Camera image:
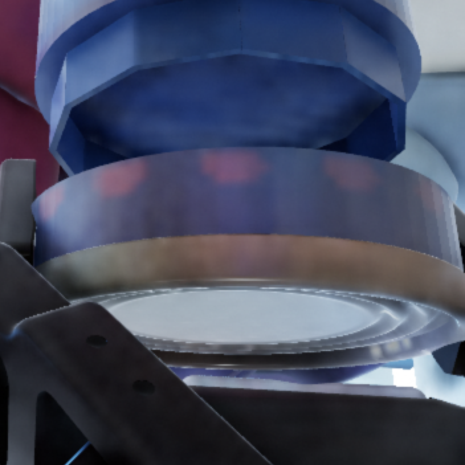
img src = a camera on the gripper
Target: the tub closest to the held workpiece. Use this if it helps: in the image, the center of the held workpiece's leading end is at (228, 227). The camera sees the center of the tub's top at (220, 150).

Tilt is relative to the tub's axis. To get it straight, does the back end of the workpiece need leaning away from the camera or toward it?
Toward the camera

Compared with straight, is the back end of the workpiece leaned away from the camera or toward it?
Away from the camera

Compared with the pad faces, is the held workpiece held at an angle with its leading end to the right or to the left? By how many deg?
0 deg

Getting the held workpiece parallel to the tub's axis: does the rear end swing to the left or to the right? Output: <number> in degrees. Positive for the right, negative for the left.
1

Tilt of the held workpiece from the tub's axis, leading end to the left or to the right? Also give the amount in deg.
right, 1 deg

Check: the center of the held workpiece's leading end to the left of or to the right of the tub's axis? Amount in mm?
right, 0.6 mm

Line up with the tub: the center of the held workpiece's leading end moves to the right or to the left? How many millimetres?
left, 0.6 mm

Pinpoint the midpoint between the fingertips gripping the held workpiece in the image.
(201, 191)

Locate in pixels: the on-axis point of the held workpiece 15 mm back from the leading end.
(232, 309)

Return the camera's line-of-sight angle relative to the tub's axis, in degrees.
63 deg

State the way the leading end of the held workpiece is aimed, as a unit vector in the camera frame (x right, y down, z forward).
[0.05, -0.92, 0.40]

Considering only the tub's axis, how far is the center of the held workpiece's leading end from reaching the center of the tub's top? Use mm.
15.8 mm

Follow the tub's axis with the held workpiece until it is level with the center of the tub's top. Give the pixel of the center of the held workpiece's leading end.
(224, 150)

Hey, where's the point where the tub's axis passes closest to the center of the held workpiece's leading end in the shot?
(225, 227)
